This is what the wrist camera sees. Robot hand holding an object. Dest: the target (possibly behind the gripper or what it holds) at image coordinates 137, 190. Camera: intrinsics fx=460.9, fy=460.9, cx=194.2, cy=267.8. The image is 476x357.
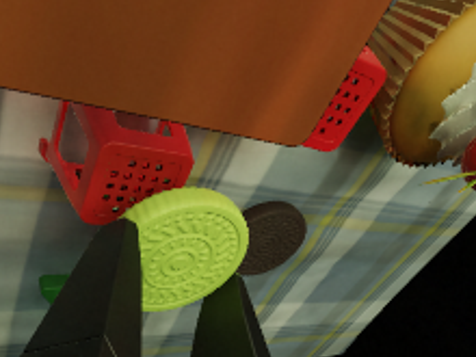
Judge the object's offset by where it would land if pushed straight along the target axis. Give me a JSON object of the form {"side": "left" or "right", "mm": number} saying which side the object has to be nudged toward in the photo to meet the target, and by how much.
{"side": "left", "mm": 3}
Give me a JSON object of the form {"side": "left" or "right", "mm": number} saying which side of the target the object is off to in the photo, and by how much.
{"side": "right", "mm": 3}
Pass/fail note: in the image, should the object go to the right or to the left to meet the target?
To the left
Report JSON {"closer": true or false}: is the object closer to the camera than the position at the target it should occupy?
{"closer": false}
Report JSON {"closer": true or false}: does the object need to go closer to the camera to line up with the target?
{"closer": true}
